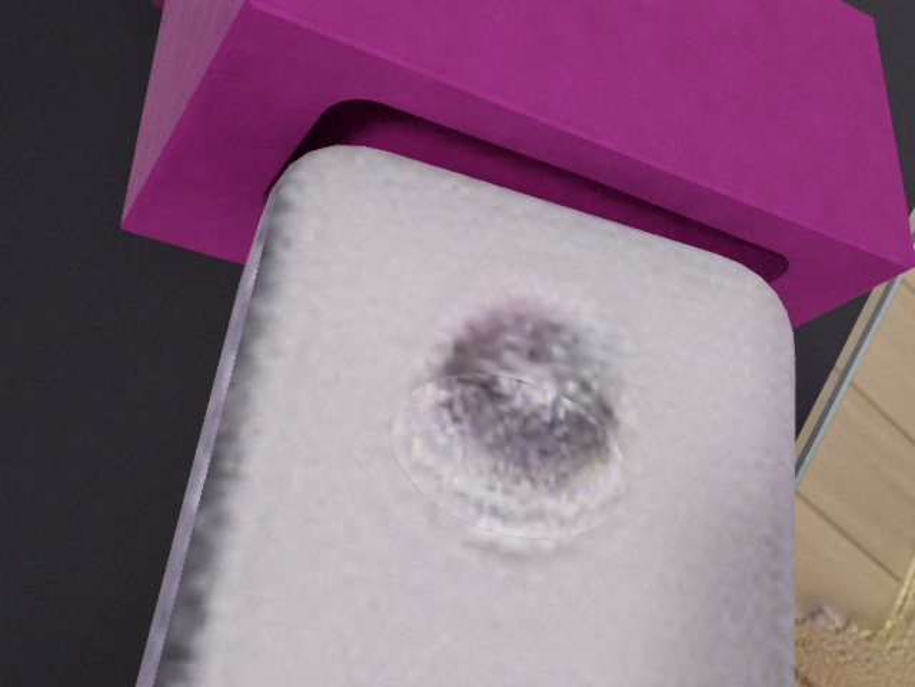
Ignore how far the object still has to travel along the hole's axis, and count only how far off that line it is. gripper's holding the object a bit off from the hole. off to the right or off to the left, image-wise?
to the left
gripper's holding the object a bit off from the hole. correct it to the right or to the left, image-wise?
to the right
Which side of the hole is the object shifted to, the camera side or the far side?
The camera side, 6.8 mm.
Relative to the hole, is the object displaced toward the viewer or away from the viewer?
Toward the viewer
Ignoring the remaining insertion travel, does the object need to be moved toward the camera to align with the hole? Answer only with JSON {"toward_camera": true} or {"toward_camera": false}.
{"toward_camera": false}
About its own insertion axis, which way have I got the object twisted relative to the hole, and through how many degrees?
Counterclockwise, through 11.1 degrees.
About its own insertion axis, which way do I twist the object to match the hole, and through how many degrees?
Clockwise, through 11.1 degrees.
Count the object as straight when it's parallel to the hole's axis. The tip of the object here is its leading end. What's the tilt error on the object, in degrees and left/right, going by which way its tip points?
6.1° right
